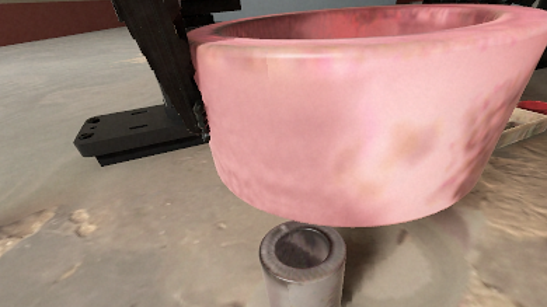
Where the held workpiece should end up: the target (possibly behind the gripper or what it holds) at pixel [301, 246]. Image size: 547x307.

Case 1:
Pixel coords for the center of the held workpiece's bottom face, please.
[338, 146]
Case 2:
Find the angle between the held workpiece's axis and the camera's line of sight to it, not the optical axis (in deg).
64 degrees
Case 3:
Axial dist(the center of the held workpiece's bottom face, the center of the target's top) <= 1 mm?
No
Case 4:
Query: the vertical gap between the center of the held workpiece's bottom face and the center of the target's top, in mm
26.1 mm
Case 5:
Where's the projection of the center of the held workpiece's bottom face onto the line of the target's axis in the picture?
[298, 173]
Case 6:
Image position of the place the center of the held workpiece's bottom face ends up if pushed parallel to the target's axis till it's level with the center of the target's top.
[334, 215]
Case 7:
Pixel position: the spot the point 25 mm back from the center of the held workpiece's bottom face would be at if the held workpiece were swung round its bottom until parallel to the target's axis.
[345, 40]
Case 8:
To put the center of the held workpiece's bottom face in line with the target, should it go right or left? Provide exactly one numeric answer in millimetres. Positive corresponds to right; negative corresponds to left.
-10.7
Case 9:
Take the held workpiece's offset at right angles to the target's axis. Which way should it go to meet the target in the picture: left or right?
Left
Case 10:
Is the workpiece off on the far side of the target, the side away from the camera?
Yes
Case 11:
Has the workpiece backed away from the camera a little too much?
Yes
